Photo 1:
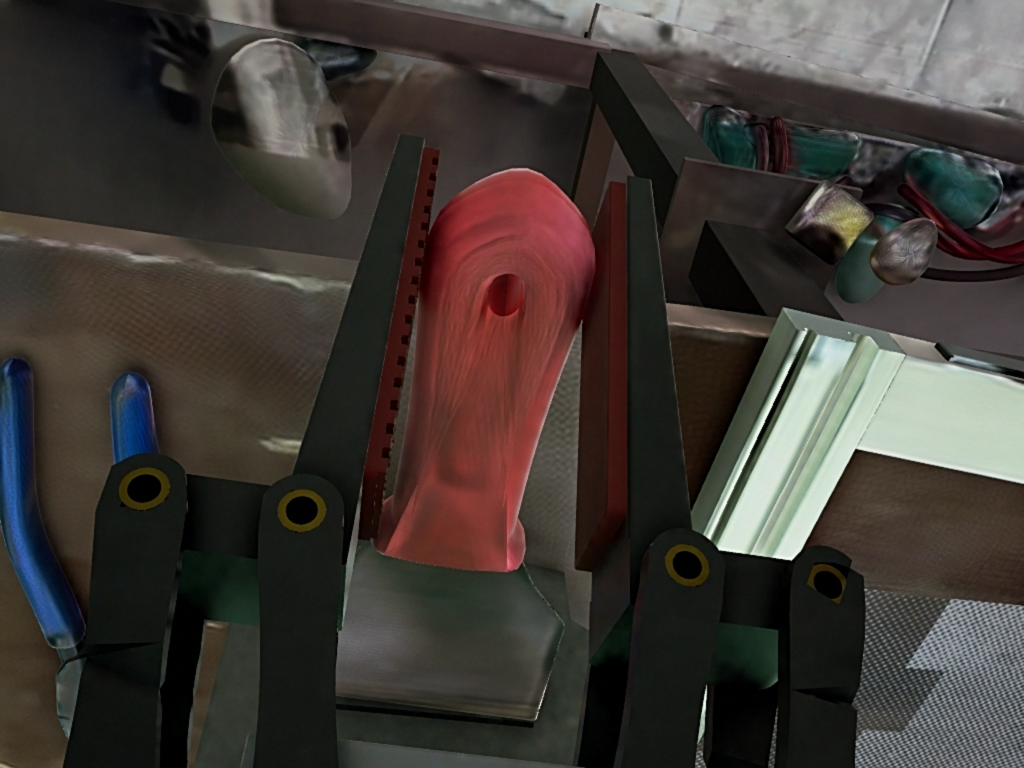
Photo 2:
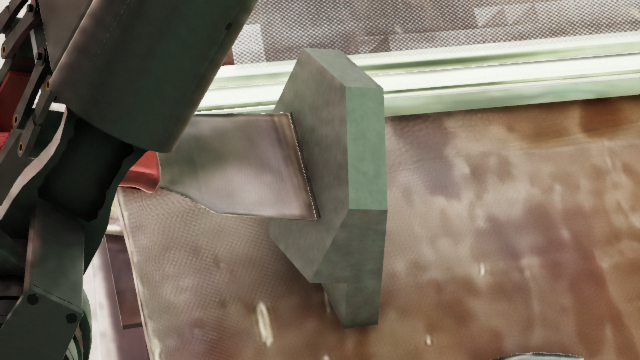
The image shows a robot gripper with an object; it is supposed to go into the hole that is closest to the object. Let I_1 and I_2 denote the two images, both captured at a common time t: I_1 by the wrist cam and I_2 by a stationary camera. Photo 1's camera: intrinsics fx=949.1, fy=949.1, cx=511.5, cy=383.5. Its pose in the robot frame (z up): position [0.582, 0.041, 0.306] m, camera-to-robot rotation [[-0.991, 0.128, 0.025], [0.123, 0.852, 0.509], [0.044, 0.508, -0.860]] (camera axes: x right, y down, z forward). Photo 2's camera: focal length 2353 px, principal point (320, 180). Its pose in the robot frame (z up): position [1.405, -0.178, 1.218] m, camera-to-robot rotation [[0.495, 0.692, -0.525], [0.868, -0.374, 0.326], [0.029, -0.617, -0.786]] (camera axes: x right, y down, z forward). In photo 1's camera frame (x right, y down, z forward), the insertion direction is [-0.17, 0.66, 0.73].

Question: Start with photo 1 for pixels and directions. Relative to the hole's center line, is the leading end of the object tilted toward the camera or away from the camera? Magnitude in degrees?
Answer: Toward, 1°
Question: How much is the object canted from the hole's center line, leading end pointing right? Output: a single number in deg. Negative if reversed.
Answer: 0
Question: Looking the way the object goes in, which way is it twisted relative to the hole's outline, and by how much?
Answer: Clockwise, 2°
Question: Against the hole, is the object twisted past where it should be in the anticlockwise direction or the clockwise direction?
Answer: clockwise
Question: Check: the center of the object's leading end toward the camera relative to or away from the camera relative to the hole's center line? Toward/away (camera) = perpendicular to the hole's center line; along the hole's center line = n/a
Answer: Away
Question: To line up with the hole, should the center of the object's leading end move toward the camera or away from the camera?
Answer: Toward
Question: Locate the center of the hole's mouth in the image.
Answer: (407, 713)
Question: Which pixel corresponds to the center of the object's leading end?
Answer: (411, 704)
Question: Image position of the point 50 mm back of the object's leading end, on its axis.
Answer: (427, 630)
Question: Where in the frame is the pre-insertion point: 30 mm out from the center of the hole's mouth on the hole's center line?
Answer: (417, 672)
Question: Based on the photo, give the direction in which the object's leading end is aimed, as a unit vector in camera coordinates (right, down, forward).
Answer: [-0.17, 0.67, 0.72]
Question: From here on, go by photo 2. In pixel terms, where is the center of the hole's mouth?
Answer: (305, 164)
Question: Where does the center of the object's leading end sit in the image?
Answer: (302, 166)
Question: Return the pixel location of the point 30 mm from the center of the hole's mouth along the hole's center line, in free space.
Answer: (259, 162)
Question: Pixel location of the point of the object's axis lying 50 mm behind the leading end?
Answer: (226, 164)
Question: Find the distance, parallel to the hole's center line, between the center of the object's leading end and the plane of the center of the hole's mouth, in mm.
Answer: 0.6 mm
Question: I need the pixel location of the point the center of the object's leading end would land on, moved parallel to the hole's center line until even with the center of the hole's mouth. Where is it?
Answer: (303, 166)
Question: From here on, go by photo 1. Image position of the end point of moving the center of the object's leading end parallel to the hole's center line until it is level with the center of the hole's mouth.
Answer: (411, 705)
